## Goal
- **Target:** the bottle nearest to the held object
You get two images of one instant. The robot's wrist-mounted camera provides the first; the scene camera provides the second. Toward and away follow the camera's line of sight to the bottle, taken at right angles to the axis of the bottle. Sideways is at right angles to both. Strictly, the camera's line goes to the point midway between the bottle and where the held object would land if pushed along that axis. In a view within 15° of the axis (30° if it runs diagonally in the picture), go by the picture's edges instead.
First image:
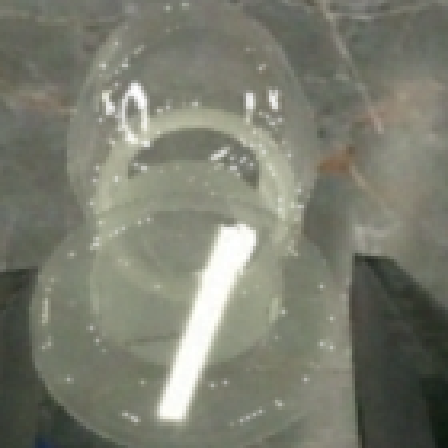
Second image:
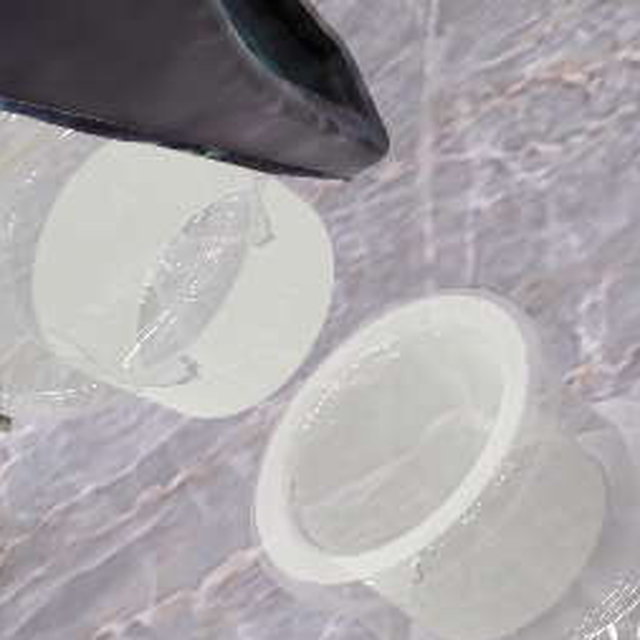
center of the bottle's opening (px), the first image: (196, 205)
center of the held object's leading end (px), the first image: (185, 230)
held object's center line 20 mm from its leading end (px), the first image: (186, 320)
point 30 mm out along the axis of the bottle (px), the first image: (200, 274)
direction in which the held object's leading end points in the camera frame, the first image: [-0.01, -0.45, 0.89]
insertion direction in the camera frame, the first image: [-0.01, -0.21, 0.98]
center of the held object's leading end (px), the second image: (233, 302)
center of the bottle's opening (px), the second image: (389, 436)
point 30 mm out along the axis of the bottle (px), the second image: (186, 258)
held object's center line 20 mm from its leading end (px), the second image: (97, 222)
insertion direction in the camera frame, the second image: [0.65, 0.51, 0.57]
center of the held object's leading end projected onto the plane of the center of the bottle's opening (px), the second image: (372, 423)
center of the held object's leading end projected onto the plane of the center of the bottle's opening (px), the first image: (184, 187)

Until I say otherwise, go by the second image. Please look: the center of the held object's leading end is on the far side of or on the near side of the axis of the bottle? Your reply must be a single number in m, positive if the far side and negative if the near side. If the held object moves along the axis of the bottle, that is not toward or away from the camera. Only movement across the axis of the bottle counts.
0.0035

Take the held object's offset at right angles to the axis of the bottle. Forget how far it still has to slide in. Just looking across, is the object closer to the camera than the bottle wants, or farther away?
farther away

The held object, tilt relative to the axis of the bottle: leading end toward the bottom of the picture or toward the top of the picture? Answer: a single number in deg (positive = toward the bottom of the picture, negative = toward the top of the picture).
-7

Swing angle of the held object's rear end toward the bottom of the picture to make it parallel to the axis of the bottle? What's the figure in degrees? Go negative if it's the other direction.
-7

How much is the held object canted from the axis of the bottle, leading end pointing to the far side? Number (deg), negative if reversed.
13

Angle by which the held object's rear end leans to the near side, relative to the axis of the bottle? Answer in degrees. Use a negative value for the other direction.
13
